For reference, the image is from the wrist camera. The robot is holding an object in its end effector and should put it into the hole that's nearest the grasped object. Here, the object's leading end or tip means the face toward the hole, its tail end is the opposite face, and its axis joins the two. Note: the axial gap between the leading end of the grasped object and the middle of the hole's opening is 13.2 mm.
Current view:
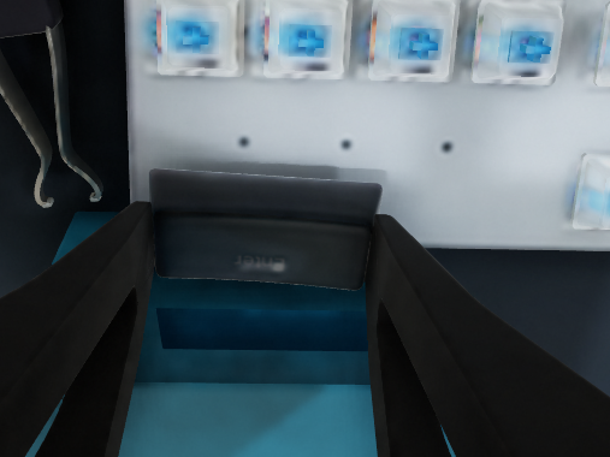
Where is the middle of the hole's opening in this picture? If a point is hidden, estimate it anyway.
[266, 329]

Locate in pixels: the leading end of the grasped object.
[260, 272]

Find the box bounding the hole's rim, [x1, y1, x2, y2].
[157, 308, 375, 351]

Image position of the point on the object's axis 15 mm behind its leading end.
[264, 204]

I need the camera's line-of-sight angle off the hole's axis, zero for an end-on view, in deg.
47°

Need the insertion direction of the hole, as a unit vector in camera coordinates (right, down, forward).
[-0.04, 0.90, 0.43]

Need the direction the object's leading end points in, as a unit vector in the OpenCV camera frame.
[-0.06, 0.89, 0.44]

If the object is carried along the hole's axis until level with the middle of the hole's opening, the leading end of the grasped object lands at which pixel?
[258, 328]

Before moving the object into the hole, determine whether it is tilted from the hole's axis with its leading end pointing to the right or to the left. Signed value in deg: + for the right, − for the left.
-1

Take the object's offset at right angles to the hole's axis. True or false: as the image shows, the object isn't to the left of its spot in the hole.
False

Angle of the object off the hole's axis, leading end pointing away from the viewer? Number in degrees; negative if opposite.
+1

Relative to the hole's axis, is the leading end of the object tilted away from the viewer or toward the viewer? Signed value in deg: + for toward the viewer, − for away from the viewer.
-1

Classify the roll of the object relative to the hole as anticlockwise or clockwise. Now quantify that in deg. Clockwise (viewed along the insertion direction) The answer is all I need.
Clockwise, 3°

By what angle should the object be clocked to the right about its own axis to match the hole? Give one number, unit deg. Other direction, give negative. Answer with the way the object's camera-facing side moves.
+3

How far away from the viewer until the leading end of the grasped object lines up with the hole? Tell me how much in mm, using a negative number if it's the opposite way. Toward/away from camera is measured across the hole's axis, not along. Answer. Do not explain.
-0.2

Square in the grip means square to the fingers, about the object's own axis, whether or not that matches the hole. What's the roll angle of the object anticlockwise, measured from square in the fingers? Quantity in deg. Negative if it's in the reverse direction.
-1
